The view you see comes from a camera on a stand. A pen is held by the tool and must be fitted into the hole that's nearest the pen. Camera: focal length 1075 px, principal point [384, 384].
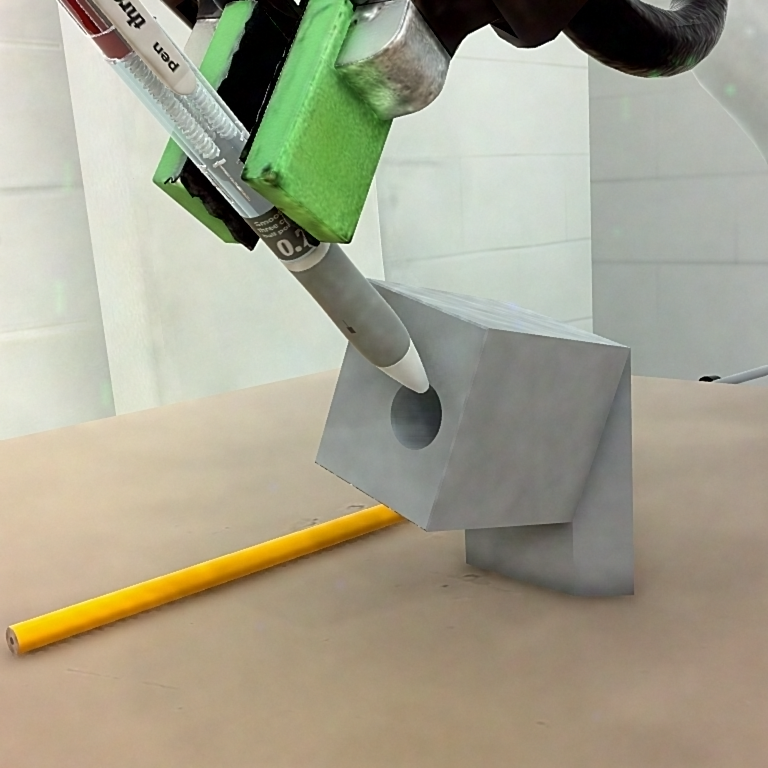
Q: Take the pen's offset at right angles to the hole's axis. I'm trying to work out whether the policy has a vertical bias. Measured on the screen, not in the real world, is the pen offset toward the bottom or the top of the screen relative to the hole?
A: Top

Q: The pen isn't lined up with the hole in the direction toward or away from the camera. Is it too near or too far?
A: Too near

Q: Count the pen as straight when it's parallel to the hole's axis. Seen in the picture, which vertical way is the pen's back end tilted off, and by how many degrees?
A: Up, 28.8°

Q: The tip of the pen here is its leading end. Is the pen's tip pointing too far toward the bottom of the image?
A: Yes

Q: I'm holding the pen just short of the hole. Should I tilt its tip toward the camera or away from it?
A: Toward the camera.

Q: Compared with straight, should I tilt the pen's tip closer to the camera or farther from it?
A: Closer to the camera.

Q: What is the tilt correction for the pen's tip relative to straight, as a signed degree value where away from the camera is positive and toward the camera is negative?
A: -10.5°
